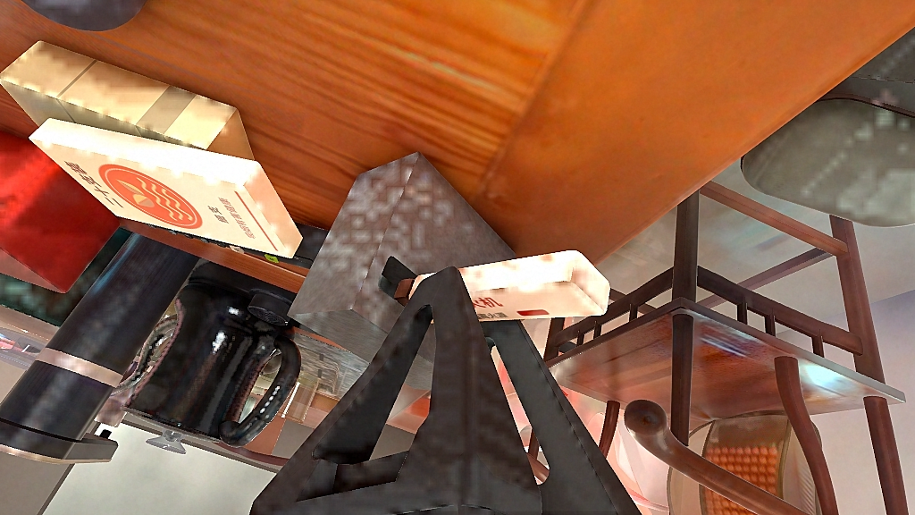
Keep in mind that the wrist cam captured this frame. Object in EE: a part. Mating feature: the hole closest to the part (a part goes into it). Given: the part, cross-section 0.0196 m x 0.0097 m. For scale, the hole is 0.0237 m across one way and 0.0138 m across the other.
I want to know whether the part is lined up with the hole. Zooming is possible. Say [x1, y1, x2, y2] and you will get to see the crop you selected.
[320, 180, 620, 480]
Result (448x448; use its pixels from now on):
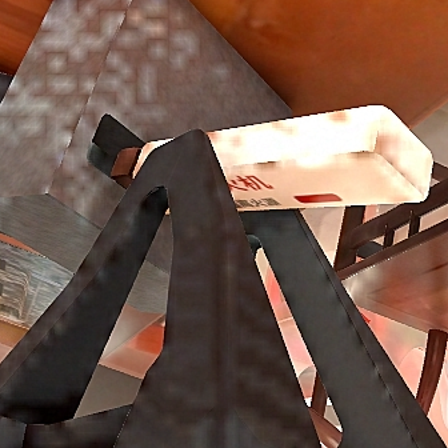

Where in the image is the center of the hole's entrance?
(127, 159)

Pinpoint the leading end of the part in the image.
(138, 181)

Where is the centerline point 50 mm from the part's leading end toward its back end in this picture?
(303, 164)

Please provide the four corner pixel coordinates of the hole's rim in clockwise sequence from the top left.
(104, 110), (165, 159), (149, 206), (84, 159)

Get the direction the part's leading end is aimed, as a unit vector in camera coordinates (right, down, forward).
[-0.70, 0.13, 0.70]

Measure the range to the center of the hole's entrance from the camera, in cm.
17.1 cm

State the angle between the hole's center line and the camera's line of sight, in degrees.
43°

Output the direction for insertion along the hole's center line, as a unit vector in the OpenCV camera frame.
[-0.76, 0.13, 0.64]

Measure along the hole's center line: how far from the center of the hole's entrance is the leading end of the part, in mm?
3.0 mm

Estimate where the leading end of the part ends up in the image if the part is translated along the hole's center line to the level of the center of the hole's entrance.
(130, 182)

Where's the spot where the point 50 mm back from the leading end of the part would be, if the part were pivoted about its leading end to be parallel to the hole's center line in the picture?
(314, 165)

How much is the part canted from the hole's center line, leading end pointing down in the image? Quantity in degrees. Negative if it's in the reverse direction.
1

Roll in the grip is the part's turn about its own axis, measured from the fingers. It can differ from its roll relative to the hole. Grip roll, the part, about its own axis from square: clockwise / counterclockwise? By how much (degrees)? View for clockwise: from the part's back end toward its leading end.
Counterclockwise, 1°

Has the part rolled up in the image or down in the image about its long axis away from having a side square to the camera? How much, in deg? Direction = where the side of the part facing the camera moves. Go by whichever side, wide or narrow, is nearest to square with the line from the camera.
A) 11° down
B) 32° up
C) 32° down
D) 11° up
B

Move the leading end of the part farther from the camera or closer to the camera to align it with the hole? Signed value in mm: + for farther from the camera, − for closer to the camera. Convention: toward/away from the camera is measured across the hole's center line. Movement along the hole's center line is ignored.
-0.2

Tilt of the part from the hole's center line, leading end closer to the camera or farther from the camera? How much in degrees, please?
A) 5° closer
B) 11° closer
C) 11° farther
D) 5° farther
D

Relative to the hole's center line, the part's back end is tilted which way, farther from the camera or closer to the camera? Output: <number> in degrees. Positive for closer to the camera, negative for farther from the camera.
5
